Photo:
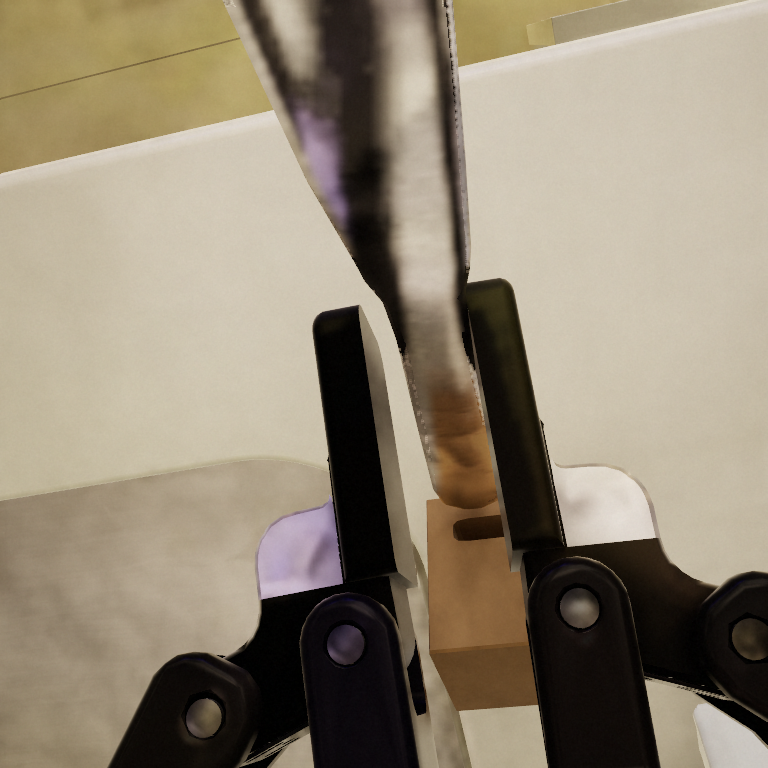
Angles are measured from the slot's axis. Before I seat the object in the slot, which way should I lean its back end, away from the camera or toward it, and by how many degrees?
Away from the camera, by 19 degrees.

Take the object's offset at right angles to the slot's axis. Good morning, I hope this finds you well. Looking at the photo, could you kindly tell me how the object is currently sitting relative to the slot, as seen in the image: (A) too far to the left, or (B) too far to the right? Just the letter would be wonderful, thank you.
A

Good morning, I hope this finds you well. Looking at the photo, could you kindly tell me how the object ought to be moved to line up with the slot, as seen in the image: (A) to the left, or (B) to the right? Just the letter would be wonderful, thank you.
B

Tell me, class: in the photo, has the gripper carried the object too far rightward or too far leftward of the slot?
It has carried it too far leftward.

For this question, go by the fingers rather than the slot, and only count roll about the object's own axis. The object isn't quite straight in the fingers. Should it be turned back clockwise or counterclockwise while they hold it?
It should be turned back counterclockwise, 3 degrees.

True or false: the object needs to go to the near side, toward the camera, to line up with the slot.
True

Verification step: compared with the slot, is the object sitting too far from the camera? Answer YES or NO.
YES
